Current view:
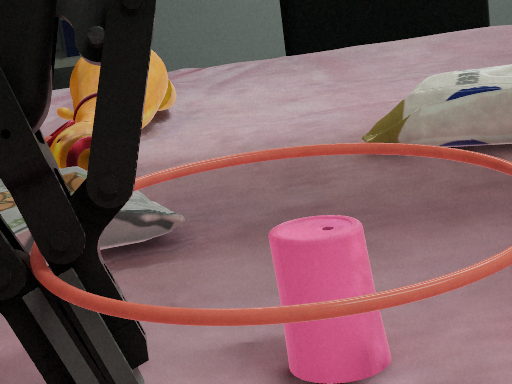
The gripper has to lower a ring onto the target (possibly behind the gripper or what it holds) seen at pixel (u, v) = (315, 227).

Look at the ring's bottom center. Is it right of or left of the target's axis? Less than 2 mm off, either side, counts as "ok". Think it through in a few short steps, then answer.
Bottom at (291, 222), target at (315, 227)
Gap along the axis ≈ 6.1 mm
Pushed straight on, it lands at (294, 243)
Its miss has a component of 22.5 px left
Scale that way ≈ 3.48 px/mm
Offset = 22.5 / 3.48 = 6.5 mm
Answer: Left

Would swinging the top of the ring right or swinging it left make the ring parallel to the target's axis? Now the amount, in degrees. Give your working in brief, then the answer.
Bottom at (291, 222)
10 mm back along its center line: (288, 188)
If it were straight, that would be at (287, 187)
The difference has a component of 0.5 px right
At about 3.6 px/mm, that's 0.5 / 3.6 = 0.1 mm
Its top leans asin(0.1 / 10) = 1° that way, so its bottom points left
Answer: 1° left

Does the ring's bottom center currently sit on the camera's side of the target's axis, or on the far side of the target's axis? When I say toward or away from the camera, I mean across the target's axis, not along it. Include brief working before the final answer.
Bottom at (291, 222), target at (315, 227)
Gap along the axis ≈ 6.1 mm
Pushed straight on, it lands at (294, 243)
Its miss has a component of 13.1 px towards the camera
Scale that way ≈ 0.94 px/mm
Offset = 13.1 / 0.94 = 13.9 mm
Answer: Camera's side

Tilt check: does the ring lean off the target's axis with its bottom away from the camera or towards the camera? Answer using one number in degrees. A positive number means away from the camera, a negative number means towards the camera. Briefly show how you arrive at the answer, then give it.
If it were straight, the ring would be seen about 75° from end-on
It's seen about 72° from end-on
Its top leans 75 - 72 = 3° towards the camera, so its bottom points away from the camera
Answer: 3

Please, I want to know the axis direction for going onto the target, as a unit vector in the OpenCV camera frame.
[0.12, 0.97, 0.23]

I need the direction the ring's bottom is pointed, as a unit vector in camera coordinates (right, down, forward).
[0.11, 0.95, 0.28]

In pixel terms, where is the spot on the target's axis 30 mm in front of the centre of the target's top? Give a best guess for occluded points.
(303, 127)
